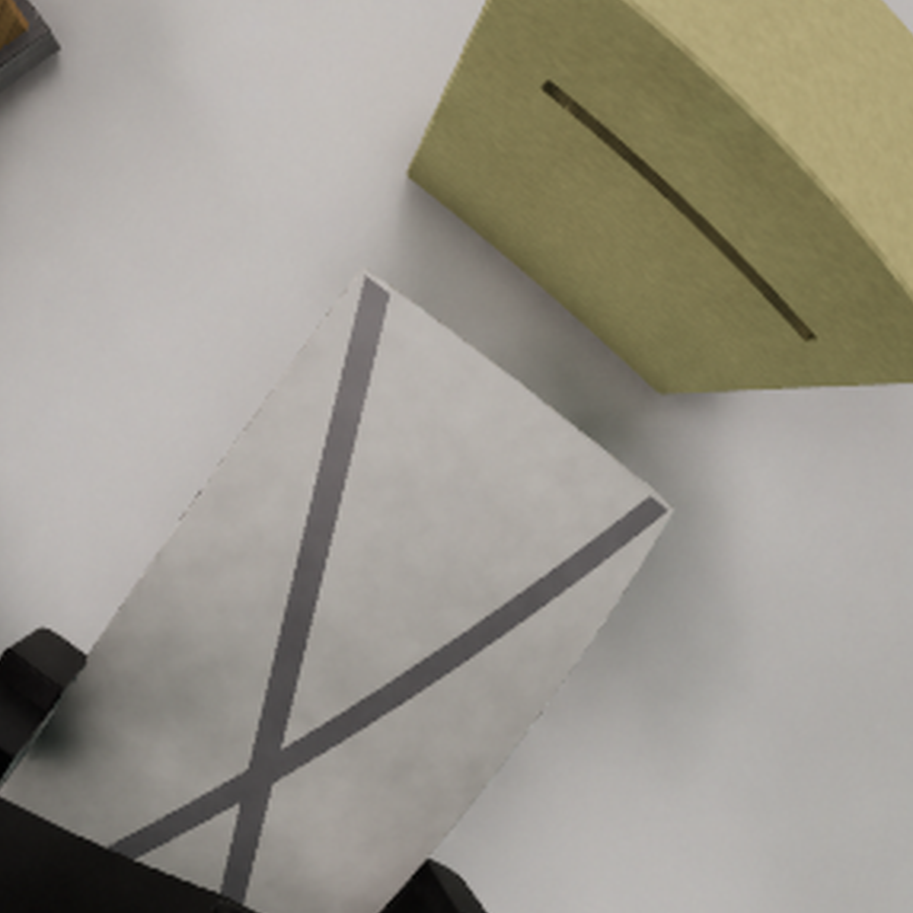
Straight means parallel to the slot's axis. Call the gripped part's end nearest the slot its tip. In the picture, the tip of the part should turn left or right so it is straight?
right
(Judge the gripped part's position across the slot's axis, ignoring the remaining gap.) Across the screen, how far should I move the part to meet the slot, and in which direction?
3.3 mm to the right
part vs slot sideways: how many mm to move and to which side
3.3 mm, right
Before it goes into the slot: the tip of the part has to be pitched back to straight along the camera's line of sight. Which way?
Toward the lens
